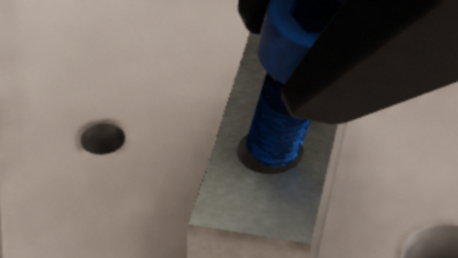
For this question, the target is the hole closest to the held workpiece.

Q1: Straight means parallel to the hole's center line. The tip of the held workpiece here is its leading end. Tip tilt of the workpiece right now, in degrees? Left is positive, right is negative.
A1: +9°
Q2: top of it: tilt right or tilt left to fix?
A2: left
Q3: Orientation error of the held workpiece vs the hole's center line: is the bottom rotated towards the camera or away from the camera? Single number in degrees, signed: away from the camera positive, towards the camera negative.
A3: +7
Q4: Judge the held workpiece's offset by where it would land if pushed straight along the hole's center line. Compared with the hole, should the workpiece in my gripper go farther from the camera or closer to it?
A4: It should go farther from the camera.
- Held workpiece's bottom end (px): [272, 146]
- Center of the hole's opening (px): [270, 150]
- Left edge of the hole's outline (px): [236, 149]
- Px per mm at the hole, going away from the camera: 4.5
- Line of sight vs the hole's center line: 46 deg
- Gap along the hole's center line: 1.4 mm
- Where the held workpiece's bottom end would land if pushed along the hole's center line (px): [271, 153]
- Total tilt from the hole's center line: 11 deg
